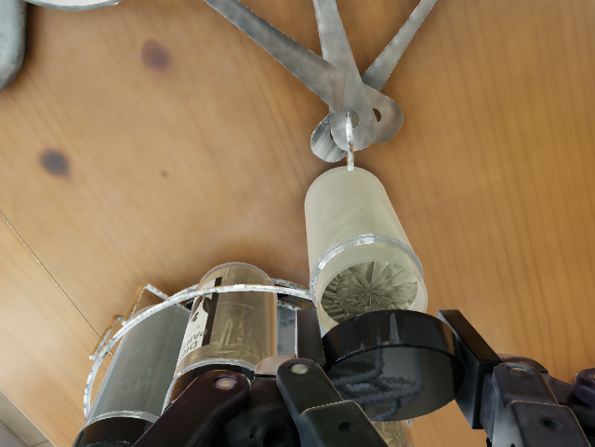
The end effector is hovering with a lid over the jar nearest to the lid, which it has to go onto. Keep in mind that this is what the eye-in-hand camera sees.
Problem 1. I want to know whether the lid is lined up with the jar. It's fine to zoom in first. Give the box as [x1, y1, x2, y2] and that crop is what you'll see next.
[290, 200, 530, 440]
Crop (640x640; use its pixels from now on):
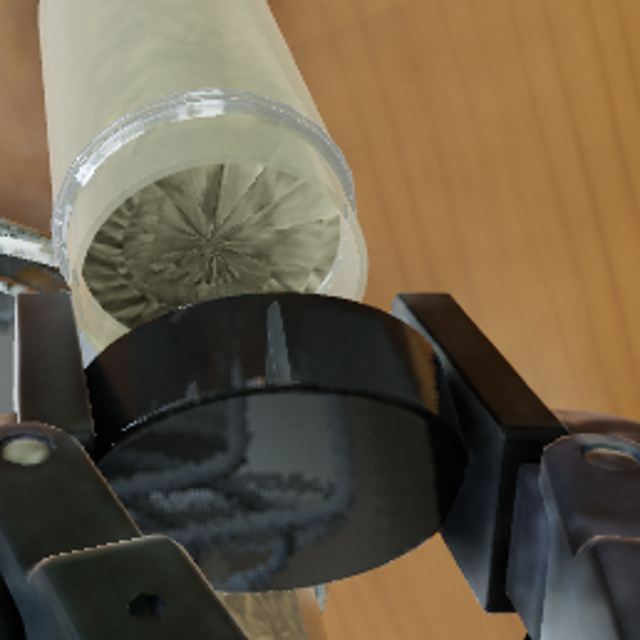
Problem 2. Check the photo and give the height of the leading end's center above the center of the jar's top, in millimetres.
22 mm
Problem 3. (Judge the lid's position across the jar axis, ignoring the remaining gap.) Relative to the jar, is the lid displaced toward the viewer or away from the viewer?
Away from the viewer
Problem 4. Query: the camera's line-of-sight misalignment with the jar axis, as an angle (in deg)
38°
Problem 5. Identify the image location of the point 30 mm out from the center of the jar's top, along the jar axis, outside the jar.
(262, 443)
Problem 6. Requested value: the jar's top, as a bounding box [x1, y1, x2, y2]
[70, 154, 369, 398]
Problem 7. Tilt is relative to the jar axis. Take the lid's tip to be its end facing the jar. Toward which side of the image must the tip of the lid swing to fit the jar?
Left
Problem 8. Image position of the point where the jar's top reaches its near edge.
(186, 159)
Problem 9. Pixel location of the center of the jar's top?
(219, 283)
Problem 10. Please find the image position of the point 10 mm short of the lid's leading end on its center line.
(267, 483)
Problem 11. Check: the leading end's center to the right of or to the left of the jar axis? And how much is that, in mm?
0 mm
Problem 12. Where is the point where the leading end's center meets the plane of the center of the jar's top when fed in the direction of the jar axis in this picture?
(223, 295)
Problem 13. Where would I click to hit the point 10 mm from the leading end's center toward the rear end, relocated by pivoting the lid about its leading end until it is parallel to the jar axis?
(270, 469)
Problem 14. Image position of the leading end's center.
(253, 408)
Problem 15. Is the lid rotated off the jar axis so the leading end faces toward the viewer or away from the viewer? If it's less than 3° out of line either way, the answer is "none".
Toward
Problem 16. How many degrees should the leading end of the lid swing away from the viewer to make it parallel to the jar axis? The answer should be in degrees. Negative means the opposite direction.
14
